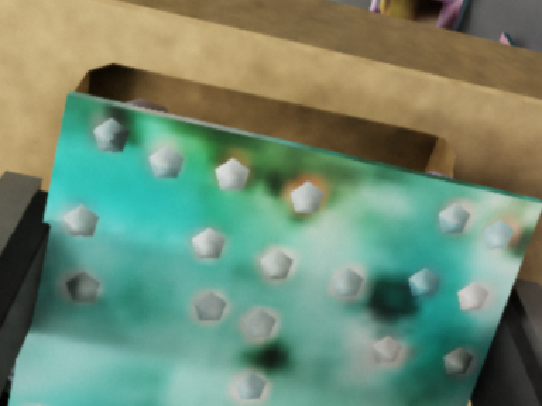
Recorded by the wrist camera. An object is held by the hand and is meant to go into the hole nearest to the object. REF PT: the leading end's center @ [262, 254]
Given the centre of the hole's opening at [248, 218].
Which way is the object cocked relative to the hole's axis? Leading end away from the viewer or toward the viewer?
Away
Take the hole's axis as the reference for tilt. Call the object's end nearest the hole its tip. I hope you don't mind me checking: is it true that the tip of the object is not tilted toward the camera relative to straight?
Yes
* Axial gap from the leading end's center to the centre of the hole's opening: 7 mm
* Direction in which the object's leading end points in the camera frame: [-0.09, -0.30, 0.95]
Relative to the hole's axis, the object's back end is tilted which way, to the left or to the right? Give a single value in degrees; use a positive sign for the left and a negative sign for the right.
-2
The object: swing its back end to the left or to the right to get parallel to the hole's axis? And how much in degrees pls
2° left
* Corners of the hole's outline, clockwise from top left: [78, 55], [466, 141], [381, 345], [48, 288]
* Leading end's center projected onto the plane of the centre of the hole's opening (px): [263, 221]
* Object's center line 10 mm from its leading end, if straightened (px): [260, 305]
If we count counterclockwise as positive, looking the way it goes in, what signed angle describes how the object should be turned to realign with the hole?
2°
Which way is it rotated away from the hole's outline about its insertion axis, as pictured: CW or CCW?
CW
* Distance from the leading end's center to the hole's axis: 2 mm
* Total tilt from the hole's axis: 12°
